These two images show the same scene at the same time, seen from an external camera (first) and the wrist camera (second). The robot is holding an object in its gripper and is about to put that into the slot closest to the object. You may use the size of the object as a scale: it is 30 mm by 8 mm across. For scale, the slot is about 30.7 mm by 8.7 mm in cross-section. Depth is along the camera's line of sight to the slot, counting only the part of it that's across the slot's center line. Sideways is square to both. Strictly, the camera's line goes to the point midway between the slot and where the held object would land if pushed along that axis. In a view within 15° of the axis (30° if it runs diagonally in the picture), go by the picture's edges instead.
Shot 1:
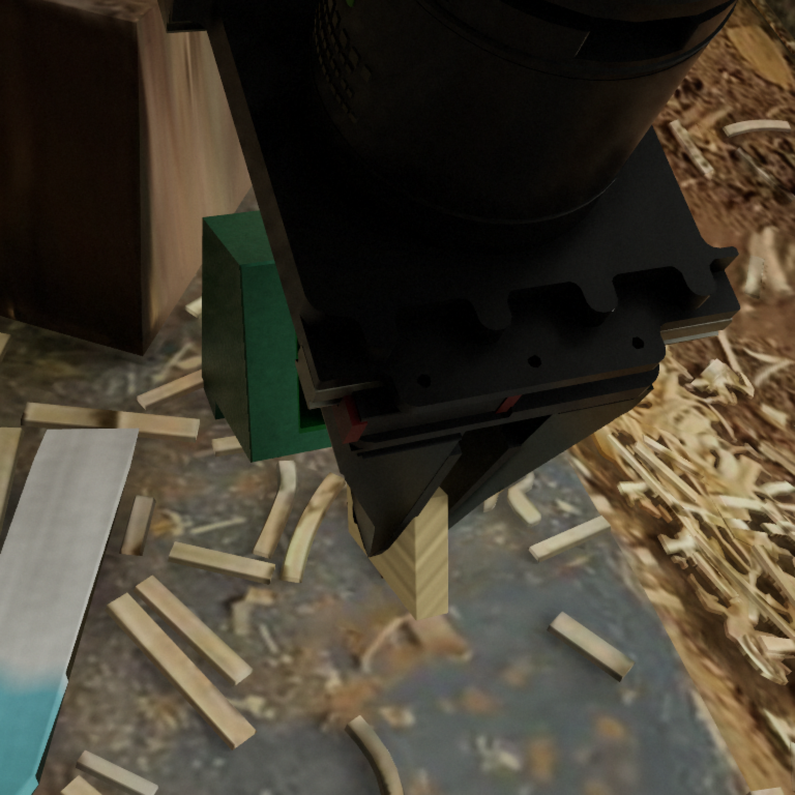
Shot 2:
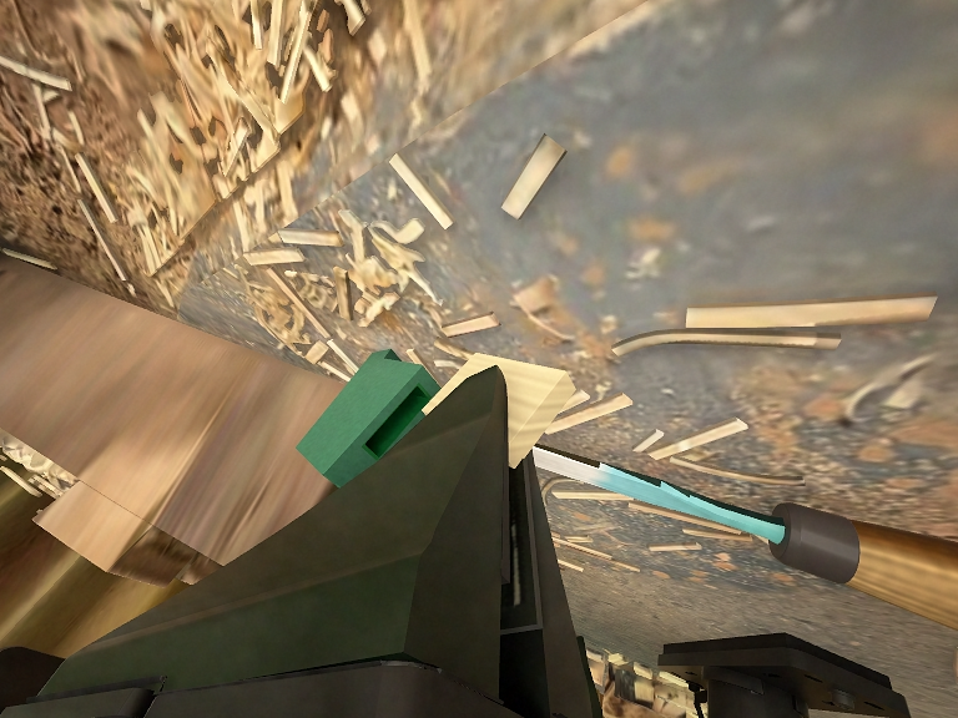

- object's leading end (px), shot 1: (361, 476)
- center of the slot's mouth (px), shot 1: (314, 373)
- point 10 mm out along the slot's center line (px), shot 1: (327, 390)
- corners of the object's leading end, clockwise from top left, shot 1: (343, 424), (374, 418), (377, 525), (348, 532)
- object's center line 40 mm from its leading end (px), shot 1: (424, 550)
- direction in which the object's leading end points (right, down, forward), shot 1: [-0.38, -0.36, 0.86]
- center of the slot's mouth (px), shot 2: (398, 420)
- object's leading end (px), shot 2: (455, 387)
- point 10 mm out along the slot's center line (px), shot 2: (411, 425)
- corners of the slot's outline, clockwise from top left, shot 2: (417, 385), (429, 399), (379, 457), (364, 444)
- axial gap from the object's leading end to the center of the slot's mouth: 22.9 mm
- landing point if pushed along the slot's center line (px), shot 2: (422, 380)
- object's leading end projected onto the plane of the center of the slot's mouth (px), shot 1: (330, 434)

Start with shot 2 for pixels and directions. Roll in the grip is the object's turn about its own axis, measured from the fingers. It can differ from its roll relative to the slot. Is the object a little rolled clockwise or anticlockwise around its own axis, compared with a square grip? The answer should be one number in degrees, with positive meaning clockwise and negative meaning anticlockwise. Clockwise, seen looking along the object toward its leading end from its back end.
0

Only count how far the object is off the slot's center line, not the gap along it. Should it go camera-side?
Yes.

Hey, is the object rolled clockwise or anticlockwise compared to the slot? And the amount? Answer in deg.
0°

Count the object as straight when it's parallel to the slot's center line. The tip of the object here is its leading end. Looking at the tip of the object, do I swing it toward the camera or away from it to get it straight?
Toward

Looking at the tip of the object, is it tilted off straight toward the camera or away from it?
Away
